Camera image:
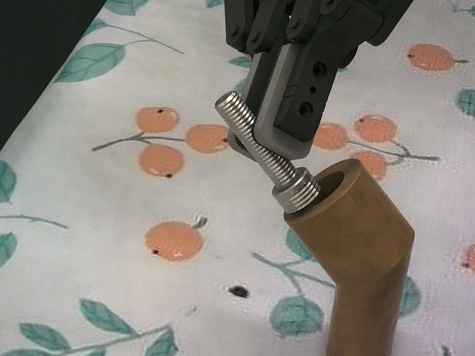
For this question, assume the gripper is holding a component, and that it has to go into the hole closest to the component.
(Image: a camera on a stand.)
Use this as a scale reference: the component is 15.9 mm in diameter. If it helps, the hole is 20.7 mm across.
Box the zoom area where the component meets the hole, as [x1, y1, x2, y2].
[200, 70, 390, 260]
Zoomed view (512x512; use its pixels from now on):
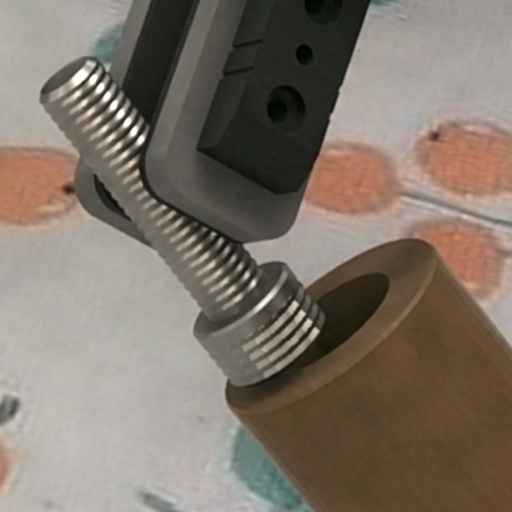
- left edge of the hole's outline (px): (268, 370)
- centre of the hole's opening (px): (327, 322)
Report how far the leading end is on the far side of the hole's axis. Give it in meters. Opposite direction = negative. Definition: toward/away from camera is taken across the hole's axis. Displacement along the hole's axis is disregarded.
-0.0018
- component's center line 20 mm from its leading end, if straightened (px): (193, 242)
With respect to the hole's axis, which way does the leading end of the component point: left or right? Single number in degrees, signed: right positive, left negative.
-1
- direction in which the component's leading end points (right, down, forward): [0.59, 0.74, 0.30]
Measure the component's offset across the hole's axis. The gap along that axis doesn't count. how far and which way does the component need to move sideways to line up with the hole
7.5 mm right
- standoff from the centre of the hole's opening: 0.0015 m
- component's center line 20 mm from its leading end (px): (195, 242)
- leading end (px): (281, 352)
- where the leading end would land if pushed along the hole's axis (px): (287, 360)
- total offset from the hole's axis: 0.0077 m
